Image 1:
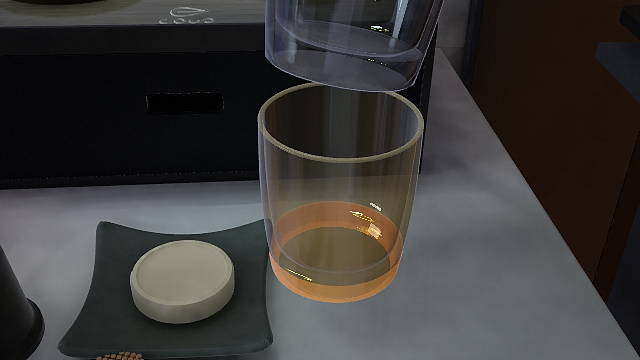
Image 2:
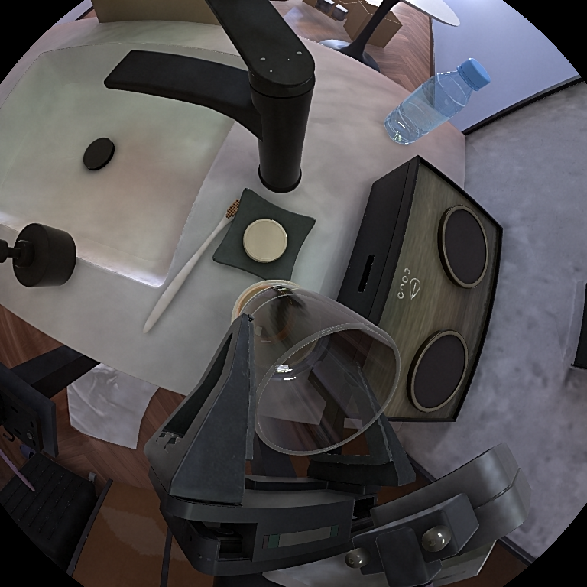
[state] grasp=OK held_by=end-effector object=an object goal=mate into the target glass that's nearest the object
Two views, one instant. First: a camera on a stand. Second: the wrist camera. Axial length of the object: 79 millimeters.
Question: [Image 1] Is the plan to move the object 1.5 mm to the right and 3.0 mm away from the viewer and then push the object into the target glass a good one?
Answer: Not yet. Tilt the object's back end 8° to the left and 12° toward the viewer, pivoting on its leading end. Then make that move, and push it straight in.
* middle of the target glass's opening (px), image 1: (341, 116)
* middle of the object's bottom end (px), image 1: (339, 70)
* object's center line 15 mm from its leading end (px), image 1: (346, 34)
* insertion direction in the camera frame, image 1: [-0.02, 0.83, 0.55]
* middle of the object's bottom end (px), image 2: (280, 328)
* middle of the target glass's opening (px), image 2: (277, 326)
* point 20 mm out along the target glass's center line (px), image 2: (282, 331)
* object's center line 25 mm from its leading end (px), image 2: (293, 345)
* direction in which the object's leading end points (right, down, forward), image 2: [-0.34, -0.27, 0.90]
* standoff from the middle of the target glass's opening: 23.2 mm
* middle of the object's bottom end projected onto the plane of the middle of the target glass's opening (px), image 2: (275, 322)
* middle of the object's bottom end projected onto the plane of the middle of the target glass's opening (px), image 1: (337, 119)
